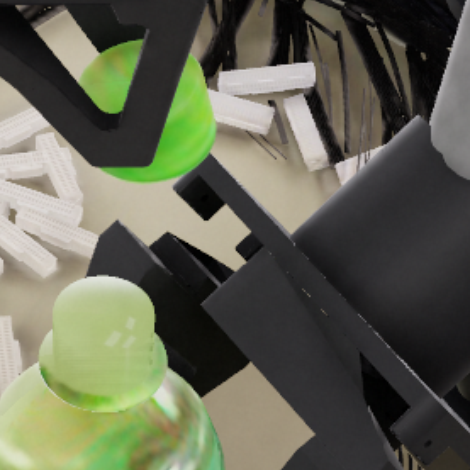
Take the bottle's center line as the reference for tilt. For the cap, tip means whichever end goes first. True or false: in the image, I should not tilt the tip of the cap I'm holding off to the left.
False
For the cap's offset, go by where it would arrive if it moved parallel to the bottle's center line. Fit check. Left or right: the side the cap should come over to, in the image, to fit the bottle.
Left
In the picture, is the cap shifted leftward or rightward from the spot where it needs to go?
It's shifted rightward.
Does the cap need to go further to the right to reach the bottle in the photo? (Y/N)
N
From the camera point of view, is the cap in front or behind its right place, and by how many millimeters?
Behind, 14.7 mm
